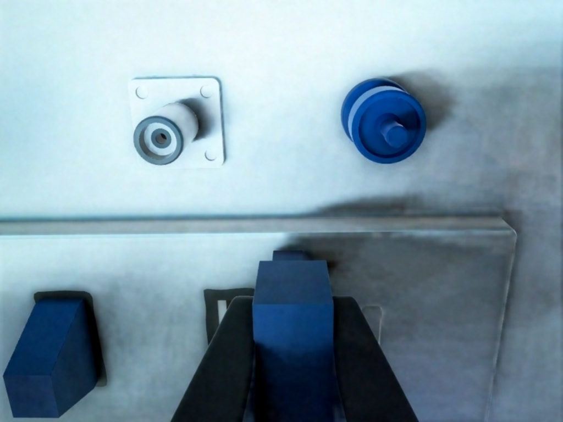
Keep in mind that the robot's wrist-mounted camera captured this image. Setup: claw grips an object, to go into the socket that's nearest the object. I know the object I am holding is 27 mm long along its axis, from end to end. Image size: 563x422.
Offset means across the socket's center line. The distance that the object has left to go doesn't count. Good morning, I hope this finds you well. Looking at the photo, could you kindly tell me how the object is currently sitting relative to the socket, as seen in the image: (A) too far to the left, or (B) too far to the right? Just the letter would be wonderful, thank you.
B
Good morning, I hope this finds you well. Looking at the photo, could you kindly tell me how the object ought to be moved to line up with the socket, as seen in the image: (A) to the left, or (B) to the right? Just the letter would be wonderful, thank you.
A
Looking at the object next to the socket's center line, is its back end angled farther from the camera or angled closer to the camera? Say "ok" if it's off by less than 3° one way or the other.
closer
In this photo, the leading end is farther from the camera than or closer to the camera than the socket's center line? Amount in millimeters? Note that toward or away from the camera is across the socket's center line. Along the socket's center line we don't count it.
13.6 mm closer
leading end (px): (293, 288)
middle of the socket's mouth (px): (243, 337)
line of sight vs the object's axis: 26°
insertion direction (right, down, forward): [0.02, -0.35, 0.94]
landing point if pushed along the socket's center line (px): (293, 285)
